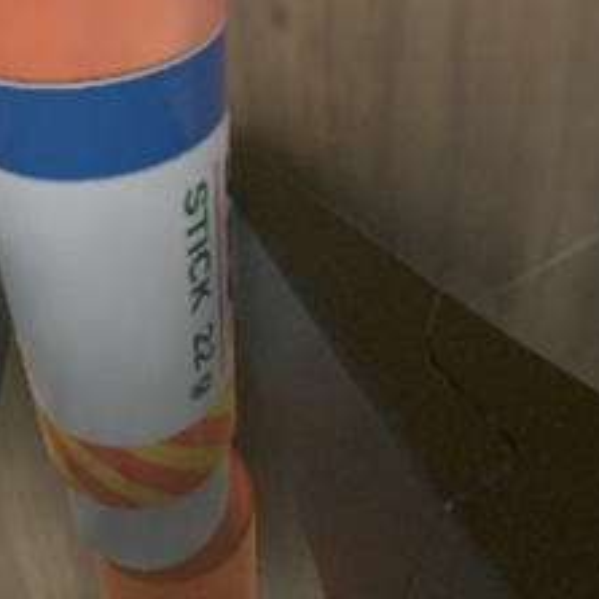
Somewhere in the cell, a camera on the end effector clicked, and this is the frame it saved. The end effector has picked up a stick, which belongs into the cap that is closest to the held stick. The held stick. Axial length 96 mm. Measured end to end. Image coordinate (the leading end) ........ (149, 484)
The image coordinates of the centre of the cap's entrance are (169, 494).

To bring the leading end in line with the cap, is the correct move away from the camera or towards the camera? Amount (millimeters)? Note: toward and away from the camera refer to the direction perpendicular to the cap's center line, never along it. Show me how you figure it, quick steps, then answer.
Leading end at (149, 484), cap at (169, 494)
Gap along the axis ≈ 5.9 mm
Pushed straight in, it lands at (152, 508)
Its miss has a component of 10.5 px towards the camera
Scale that way ≈ 5.94 px/mm
Offset = 10.5 / 5.94 = 1.8 mm
So: away, 1.8 mm

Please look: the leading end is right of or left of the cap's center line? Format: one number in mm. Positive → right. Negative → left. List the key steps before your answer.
Leading end at (149, 484), cap at (169, 494)
Gap along the axis ≈ 5.9 mm
Pushed straight in, it lands at (152, 508)
Its miss has a component of 18.1 px left
Scale that way ≈ 6.26 px/mm
Offset = 18.1 / 6.26 = 2.9 mm
So: -2.9

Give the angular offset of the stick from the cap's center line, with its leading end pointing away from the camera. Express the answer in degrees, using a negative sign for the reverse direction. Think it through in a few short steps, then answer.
If it were straight, the stick would be seen about 35° from end-on
It's seen about 30° from end-on
Its back end leans 35 - 30 = 5° towards the camera, so its leading end points away from the camera
So: +5

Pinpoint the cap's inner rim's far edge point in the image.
(160, 427)

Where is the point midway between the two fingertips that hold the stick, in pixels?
(129, 180)

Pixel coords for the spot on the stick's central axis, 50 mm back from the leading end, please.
(115, 241)

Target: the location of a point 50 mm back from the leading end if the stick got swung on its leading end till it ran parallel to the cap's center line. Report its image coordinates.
(115, 220)
